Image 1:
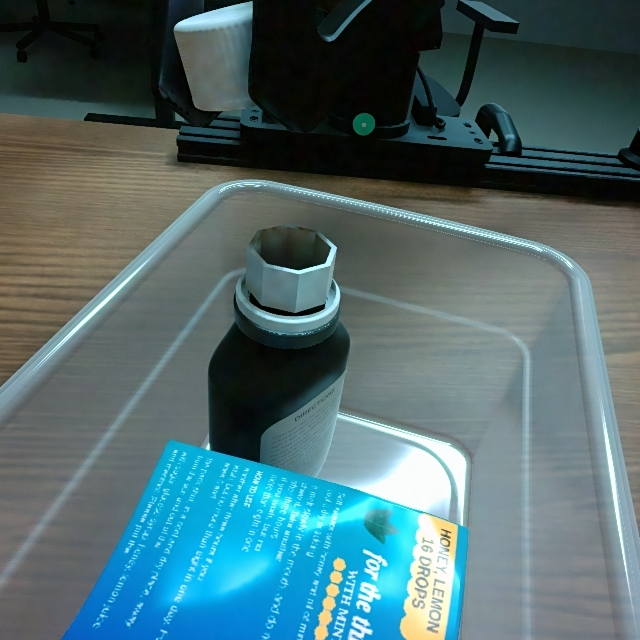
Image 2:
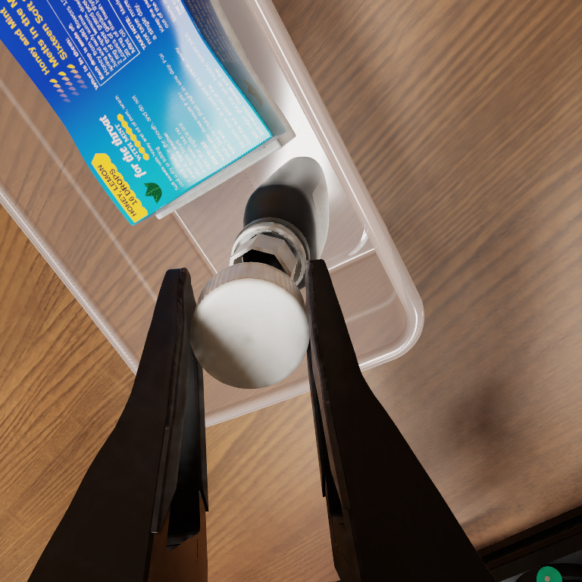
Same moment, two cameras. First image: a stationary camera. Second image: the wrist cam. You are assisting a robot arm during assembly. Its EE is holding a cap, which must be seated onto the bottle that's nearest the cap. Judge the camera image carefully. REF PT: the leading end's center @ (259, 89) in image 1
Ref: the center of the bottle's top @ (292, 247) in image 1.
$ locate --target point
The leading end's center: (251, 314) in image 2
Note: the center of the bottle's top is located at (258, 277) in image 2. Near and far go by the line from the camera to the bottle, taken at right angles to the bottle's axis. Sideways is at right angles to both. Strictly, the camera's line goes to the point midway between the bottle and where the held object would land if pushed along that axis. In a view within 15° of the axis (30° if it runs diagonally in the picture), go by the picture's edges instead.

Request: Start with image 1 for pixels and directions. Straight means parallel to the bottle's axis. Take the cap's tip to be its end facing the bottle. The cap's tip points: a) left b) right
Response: b
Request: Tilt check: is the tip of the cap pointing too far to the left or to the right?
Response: right
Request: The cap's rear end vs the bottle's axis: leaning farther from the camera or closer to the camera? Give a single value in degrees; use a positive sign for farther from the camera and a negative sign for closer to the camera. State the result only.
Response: +5
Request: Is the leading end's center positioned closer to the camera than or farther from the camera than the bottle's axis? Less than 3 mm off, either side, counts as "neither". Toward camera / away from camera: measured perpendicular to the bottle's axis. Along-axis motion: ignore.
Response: neither
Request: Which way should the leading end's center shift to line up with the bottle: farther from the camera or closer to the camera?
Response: closer
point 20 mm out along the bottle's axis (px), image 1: (299, 178)
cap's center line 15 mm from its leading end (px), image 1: (241, 14)
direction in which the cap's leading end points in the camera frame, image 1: [0.18, 0.80, 0.57]
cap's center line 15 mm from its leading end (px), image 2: (250, 335)
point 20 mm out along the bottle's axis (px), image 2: (243, 302)
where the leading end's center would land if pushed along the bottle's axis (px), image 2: (280, 261)
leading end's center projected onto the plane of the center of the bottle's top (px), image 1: (253, 241)
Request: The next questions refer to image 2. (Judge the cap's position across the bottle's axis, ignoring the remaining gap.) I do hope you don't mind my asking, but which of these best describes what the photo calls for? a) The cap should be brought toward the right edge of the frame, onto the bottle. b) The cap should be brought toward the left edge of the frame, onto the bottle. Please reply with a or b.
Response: b
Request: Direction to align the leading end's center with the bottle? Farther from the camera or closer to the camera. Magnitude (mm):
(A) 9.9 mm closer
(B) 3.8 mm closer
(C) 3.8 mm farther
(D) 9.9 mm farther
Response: D
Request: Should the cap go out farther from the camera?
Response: Yes
